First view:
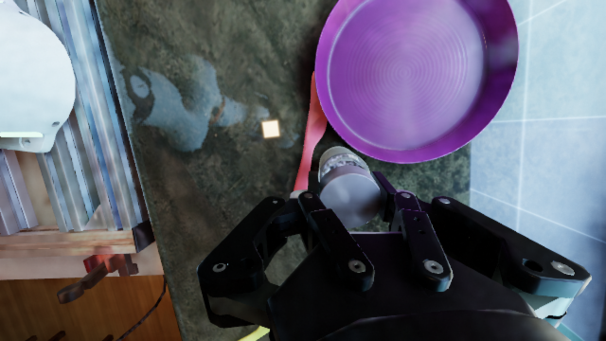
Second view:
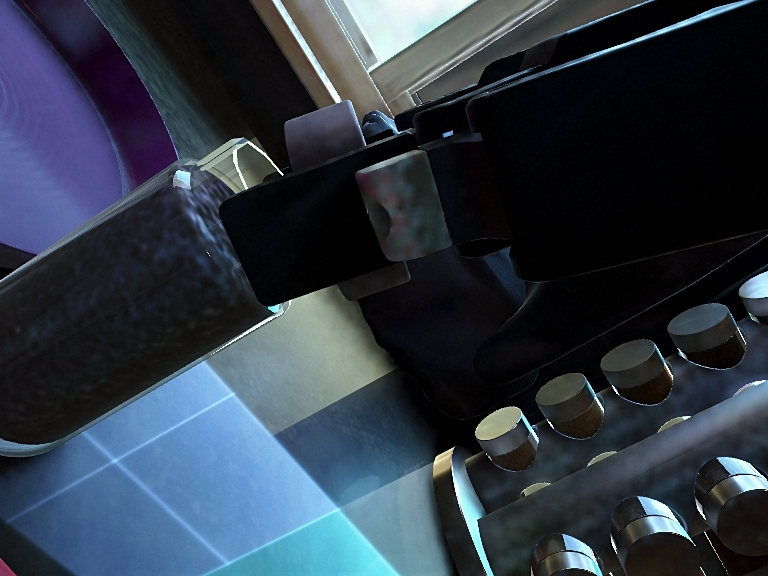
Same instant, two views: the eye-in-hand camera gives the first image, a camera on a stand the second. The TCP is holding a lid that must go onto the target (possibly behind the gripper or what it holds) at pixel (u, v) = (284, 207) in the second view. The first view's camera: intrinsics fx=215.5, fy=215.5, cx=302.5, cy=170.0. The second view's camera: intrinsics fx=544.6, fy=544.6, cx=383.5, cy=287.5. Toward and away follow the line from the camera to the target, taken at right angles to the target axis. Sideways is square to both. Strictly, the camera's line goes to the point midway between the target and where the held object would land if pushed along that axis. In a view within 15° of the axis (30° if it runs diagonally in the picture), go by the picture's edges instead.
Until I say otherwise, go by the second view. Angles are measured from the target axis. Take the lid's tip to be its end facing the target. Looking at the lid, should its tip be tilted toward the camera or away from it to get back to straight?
away

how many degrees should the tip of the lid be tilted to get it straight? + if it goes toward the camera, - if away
-5.4°

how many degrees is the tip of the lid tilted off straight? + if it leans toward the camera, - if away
+5.4°

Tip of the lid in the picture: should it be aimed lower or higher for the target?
lower

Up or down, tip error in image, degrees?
Up 12.5°

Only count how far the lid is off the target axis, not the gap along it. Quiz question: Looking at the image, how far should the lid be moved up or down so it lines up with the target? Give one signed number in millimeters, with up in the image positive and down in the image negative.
+5.4 mm
